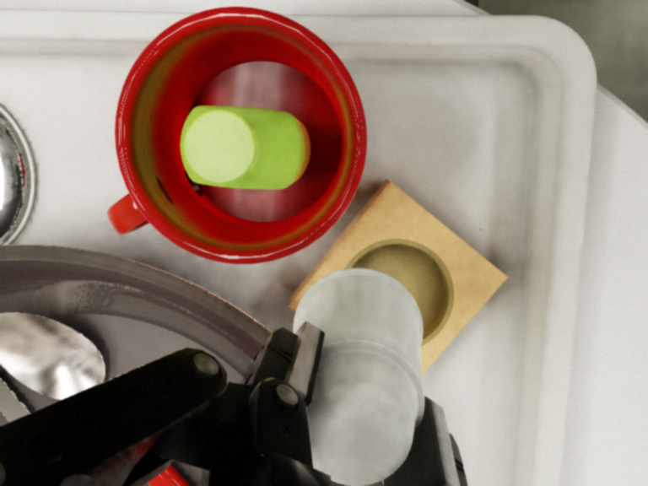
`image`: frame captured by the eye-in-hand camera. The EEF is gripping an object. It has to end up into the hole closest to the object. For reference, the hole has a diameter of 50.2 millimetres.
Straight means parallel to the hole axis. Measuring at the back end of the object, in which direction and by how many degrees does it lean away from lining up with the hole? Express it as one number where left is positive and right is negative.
+3°
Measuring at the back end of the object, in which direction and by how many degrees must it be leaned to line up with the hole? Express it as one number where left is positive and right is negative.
-3°
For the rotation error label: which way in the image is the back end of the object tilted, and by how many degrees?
Left, 3°
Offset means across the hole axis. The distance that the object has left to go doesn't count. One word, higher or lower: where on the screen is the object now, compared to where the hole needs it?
higher
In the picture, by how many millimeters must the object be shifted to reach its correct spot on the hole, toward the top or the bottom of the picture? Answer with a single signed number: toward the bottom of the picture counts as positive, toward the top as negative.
+4.8 mm
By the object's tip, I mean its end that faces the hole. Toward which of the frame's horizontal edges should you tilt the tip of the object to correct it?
Toward the bottom edge
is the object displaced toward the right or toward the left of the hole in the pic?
toward the left
